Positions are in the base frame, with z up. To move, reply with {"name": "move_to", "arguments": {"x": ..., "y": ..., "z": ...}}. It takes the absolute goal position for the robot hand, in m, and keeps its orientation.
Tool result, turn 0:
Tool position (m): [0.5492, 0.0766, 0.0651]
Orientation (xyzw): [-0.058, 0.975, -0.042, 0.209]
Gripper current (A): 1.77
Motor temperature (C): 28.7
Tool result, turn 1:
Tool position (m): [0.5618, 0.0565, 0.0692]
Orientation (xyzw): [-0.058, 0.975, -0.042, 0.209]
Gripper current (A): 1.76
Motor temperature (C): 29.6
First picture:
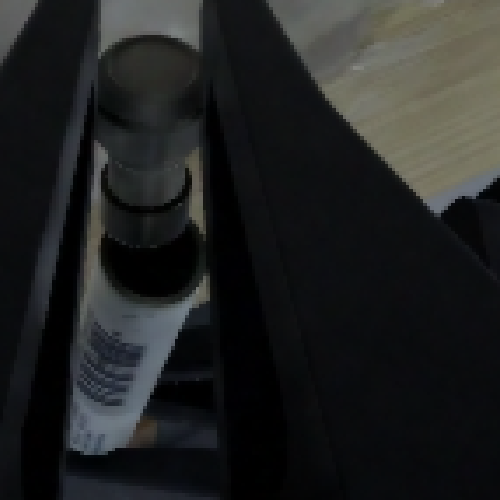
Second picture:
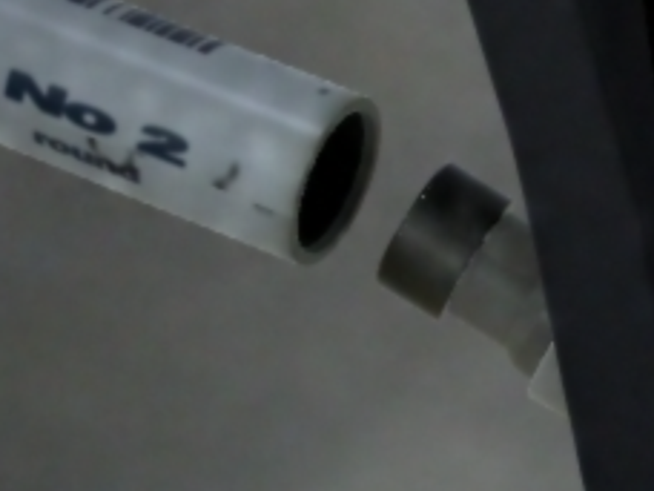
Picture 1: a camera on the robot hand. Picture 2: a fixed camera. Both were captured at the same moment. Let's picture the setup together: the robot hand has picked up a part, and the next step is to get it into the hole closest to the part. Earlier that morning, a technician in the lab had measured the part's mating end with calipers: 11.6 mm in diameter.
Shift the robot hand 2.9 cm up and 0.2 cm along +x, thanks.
{"name": "move_to", "arguments": {"x": 0.5638, "y": 0.0565, "z": 0.0982}}
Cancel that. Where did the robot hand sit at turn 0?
[0.5492, 0.0766, 0.0651]
